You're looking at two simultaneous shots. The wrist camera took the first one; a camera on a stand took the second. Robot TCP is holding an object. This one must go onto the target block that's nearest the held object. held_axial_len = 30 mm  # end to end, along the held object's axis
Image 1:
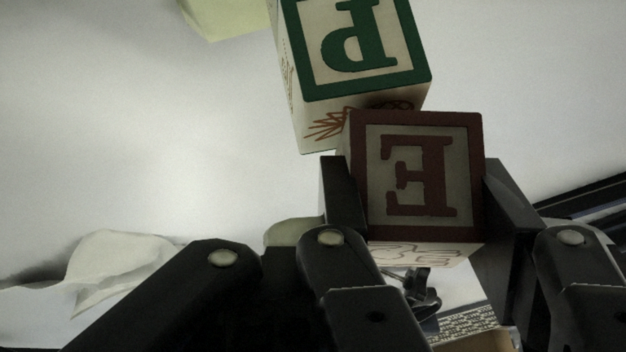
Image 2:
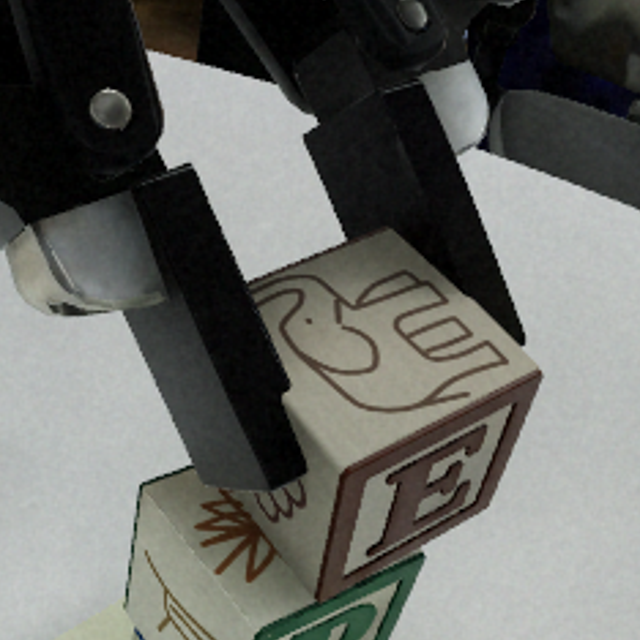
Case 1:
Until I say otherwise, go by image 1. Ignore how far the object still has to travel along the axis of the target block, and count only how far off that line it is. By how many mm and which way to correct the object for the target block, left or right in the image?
8.5 mm left
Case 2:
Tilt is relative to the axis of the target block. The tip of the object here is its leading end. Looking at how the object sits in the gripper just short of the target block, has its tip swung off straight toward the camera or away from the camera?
Its tip has swung 2° toward the camera.
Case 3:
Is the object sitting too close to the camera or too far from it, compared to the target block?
Too far
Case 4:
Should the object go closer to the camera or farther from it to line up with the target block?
Closer
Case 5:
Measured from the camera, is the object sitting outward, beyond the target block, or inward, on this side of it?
Outward
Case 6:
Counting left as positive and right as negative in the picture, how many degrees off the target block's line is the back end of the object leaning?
13°
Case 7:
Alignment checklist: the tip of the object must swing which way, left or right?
left
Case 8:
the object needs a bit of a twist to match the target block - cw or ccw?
ccw
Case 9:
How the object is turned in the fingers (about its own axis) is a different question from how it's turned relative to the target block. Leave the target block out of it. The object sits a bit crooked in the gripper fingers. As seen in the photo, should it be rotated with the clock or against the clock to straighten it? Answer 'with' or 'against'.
against
